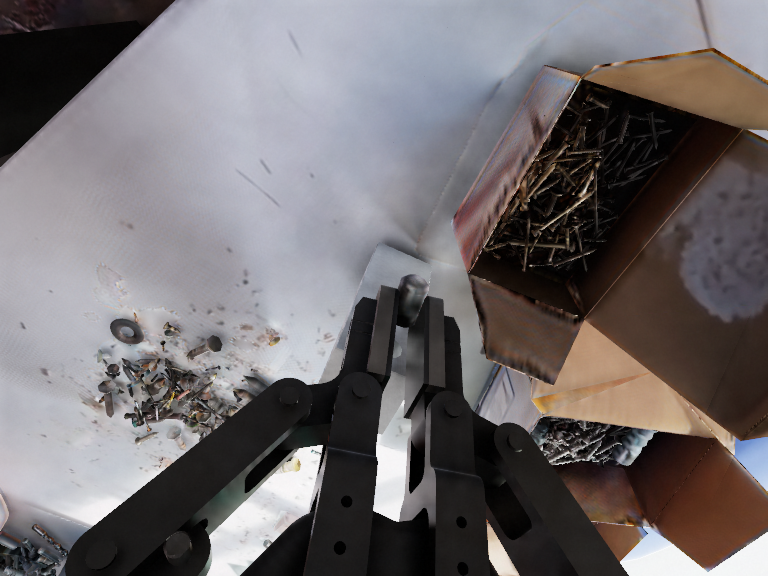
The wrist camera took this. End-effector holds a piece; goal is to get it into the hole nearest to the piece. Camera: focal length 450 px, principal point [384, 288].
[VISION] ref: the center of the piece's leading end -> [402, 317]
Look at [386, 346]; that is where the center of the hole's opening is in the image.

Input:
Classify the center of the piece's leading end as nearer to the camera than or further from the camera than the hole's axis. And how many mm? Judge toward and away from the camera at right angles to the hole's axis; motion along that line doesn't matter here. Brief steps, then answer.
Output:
Leading end at [402, 317], hole at [386, 346]
Gap along the axis ≈ 16.8 mm
Pushed straight in, it lands at [385, 350]
Its miss has a component of 4.6 px nearer to the camera
Scale that way ≈ 1.63 px/mm
Offset = 4.6 / 1.63 = 2.8 mm
Final answer: Nearer, 2.8 mm

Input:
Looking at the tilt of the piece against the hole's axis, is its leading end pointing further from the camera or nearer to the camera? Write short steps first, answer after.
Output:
If it were straight, the piece would be seen about 56° from end-on
It's seen about 50° from end-on
Its back end leans 56 - 50 = 6° nearer to the camera, so its leading end points further from the camera
Final answer: Further

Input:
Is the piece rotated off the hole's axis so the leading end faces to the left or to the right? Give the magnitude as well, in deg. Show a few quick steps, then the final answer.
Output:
Leading end at [402, 317]
10 mm back along its center line: [410, 296]
If it were straight, that would be at [413, 296]
The difference has a component of 3.1 px to the left
At about 2.9 px/mm, that's 3.1 / 2.9 = 1.1 mm
Its back end leans asin(1.1 / 10) = 6° that way, so its leading end points to the right
Final answer: Right, 6°
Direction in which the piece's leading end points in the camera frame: [-0.24, 0.76, 0.60]
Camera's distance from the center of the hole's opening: 17.4 cm
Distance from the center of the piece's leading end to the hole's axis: 2.8 mm
